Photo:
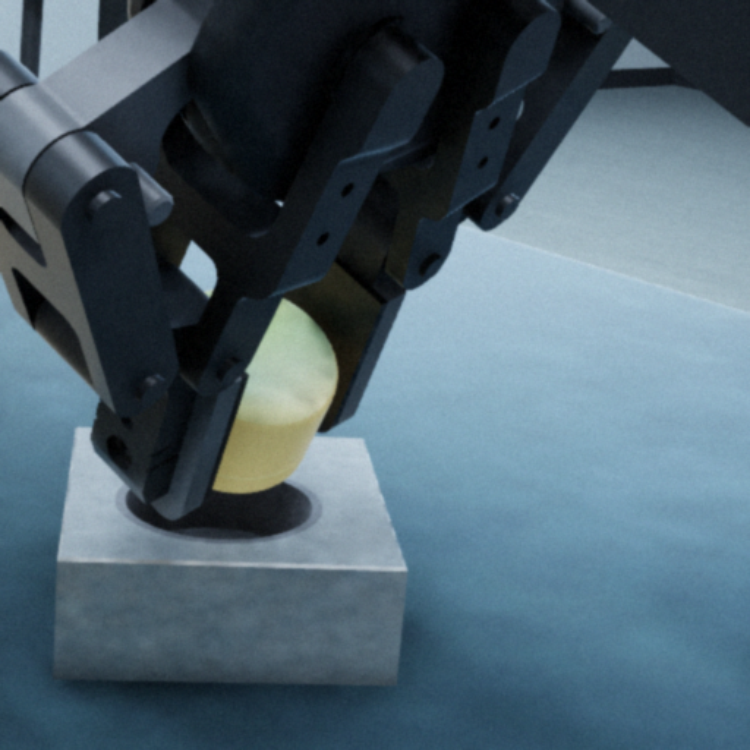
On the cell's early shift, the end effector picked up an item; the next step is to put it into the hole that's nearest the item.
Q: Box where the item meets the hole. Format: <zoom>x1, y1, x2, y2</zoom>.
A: <zoom>20, 230, 400, 610</zoom>
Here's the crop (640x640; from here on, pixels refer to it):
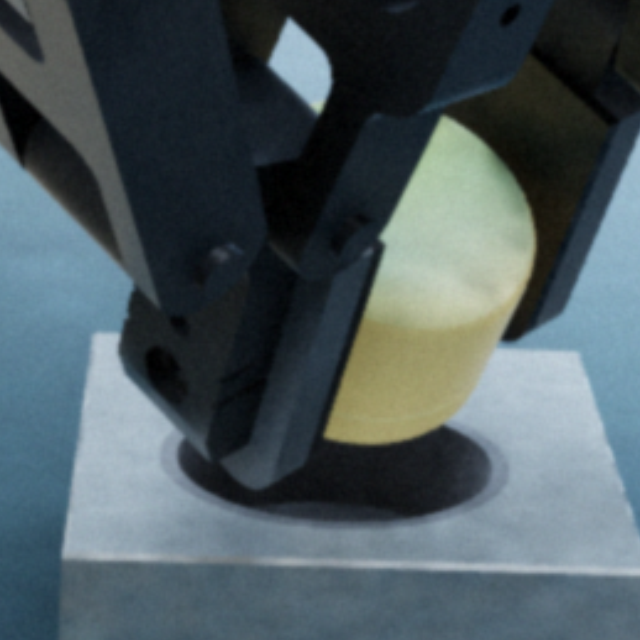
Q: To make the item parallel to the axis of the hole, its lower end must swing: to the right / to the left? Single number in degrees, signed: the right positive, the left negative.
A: +14
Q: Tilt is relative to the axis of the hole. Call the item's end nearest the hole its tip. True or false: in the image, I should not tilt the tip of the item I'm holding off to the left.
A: True
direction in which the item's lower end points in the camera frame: [-0.34, 0.59, 0.73]
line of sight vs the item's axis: 39°
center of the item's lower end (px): x=344, y=322
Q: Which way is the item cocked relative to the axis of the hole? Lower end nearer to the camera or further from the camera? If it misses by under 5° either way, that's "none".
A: further
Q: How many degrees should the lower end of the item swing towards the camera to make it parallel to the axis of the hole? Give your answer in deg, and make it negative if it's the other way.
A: +34
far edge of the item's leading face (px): x=372, y=214
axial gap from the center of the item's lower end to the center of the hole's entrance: 16.5 mm
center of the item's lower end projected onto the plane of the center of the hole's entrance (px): x=335, y=461
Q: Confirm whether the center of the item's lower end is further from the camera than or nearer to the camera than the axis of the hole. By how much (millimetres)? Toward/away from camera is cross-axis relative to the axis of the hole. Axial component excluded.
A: nearer, 0.6 mm
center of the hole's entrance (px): x=335, y=459
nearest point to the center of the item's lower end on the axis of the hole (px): x=344, y=320
